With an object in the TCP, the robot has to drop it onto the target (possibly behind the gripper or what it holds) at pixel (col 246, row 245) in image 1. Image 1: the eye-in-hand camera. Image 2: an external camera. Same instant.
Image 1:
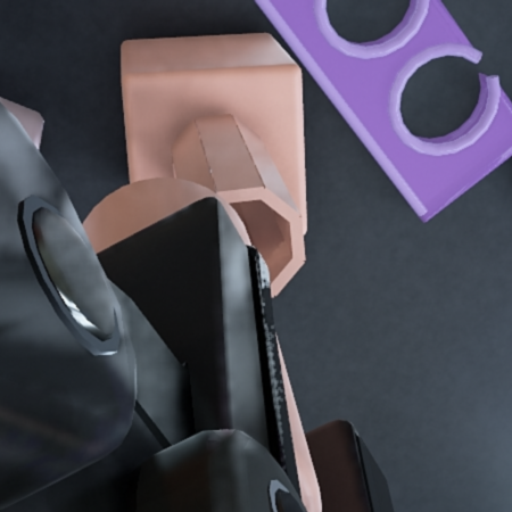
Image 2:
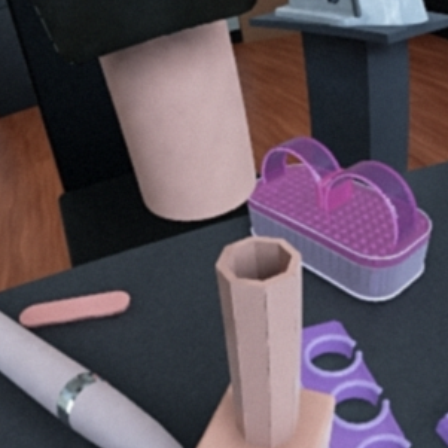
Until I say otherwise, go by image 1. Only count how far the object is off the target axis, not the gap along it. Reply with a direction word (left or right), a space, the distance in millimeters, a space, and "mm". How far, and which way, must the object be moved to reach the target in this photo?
right 8.9 mm

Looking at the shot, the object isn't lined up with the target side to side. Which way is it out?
Left

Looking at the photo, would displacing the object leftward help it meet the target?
No

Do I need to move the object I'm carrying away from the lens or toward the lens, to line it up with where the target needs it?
I need to move it away from the lens.

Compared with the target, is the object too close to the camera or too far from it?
Too close

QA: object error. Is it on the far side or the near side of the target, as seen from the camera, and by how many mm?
Near side, 3.7 mm

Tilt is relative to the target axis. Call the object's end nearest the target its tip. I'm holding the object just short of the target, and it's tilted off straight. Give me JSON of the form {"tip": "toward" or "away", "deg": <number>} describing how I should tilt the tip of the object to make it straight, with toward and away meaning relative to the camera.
{"tip": "away", "deg": 6}

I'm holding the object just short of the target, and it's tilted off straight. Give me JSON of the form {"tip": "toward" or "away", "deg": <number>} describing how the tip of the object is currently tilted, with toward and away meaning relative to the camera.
{"tip": "toward", "deg": 6}
